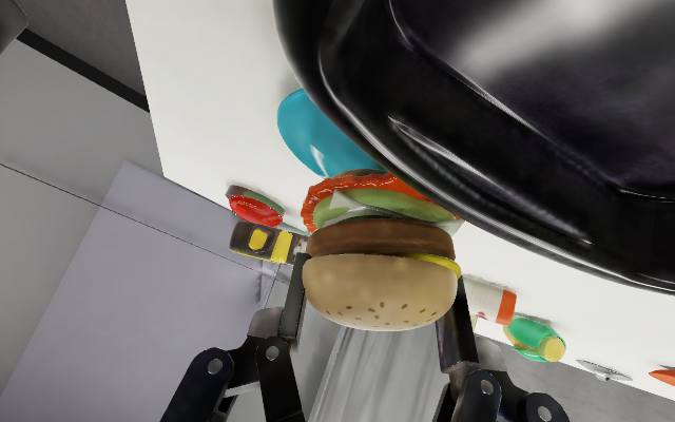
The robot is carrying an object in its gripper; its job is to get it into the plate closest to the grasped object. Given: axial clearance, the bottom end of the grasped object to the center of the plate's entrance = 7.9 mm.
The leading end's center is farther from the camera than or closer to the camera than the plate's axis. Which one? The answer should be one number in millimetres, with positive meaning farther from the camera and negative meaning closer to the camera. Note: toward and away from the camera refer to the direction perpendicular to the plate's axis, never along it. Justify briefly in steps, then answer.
Leading end at (367, 191), plate at (371, 165)
Gap along the axis ≈ 7.9 mm
Pushed straight in, it lands at (373, 178)
Its miss has a component of 11.2 px farther from the camera
Scale that way ≈ 0.87 px/mm
Offset = 11.2 / 0.87 = 12.9 mm
Answer: 12.9
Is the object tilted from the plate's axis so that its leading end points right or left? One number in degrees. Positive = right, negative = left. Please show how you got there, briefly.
Leading end at (367, 191)
50 mm back along its center line: (364, 289)
If it were straight, that would be at (330, 283)
The difference has a component of 33.5 px right
At about 2.21 px/mm, that's 33.5 / 2.21 = 15.2 mm
Its back end leans asin(15.2 / 50) = 18° that way, so its leading end points left
Answer: -18
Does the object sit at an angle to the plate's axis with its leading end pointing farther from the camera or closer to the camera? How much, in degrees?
10 deg farther
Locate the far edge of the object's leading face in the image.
(361, 210)
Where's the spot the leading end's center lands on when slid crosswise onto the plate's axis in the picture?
(365, 179)
